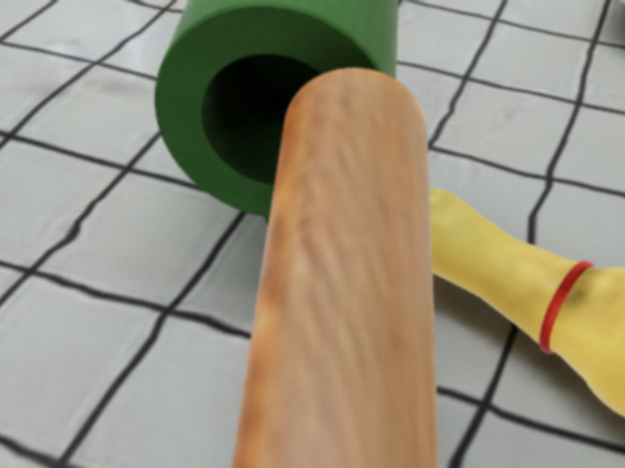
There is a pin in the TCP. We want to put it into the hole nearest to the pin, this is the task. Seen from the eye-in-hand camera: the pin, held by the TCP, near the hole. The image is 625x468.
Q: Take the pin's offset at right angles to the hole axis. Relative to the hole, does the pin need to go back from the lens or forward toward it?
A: Back from the lens, 10.5 mm.
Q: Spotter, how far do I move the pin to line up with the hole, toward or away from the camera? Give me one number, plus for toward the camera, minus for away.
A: -10.5 mm
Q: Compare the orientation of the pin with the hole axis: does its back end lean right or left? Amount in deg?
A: right, 1°
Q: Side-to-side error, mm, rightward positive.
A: 15.4 mm
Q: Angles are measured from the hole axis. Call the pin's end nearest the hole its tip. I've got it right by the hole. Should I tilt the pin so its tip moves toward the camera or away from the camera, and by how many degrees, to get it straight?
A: Tip away from the camera, 2°
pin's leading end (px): (355, 130)
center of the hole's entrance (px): (274, 124)
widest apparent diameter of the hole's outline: 149 px
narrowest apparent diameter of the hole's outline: 127 px
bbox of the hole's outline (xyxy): [201, 54, 347, 185]
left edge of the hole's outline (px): (201, 110)
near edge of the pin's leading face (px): (369, 65)
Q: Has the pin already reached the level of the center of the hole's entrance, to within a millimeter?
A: no
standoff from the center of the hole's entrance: 14.0 mm
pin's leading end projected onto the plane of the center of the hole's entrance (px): (359, 91)
